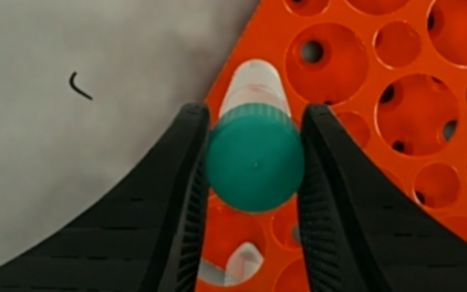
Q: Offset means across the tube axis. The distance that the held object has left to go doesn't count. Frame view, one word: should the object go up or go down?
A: up

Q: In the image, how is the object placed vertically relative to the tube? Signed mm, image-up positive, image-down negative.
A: -5.9 mm

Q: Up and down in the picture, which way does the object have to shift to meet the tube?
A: Up

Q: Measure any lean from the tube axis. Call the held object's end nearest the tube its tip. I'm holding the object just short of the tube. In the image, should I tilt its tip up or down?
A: Down

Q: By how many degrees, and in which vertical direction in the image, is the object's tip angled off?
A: 4° up
